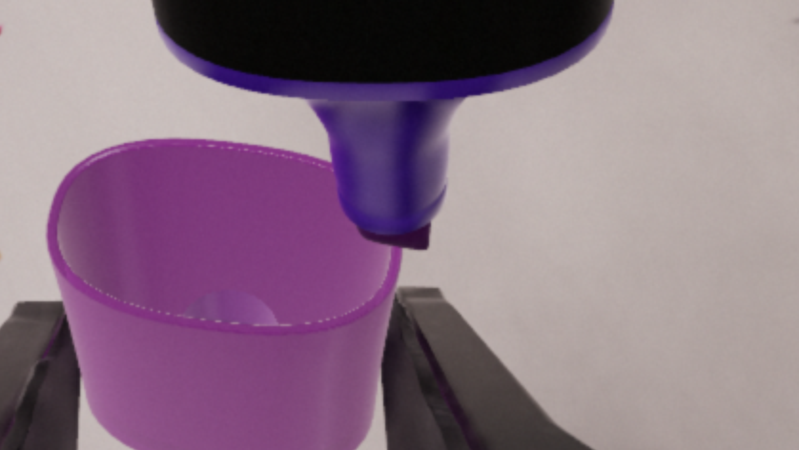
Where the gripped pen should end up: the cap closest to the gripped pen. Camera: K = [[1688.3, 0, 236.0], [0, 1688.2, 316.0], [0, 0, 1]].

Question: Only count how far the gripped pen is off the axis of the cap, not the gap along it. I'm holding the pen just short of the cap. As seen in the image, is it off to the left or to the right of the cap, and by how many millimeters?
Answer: To the right, 12.9 mm
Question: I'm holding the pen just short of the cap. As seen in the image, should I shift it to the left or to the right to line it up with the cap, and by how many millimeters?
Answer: To the left, 12.9 mm
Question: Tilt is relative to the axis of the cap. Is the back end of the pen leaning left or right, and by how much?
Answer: Left, 6.2°
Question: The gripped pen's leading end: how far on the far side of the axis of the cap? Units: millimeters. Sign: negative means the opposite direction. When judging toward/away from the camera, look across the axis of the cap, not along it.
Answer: -1.8
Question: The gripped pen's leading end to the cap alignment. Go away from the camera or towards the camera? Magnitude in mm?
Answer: 1.8 mm away
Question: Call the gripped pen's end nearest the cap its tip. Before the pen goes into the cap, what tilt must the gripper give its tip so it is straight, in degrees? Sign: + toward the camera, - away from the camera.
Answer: -6.6°
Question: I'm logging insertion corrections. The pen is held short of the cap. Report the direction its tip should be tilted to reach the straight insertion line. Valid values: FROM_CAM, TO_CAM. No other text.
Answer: FROM_CAM
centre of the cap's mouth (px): (224, 232)
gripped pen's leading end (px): (397, 245)
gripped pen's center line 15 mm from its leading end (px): (389, 112)
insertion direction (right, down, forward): [0.01, 0.45, 0.89]
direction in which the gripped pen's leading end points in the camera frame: [0.11, 0.55, 0.83]
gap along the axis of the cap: 2.5 mm
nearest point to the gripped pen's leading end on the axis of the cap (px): (223, 215)
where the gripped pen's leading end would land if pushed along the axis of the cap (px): (394, 261)
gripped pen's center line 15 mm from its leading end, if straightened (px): (414, 134)
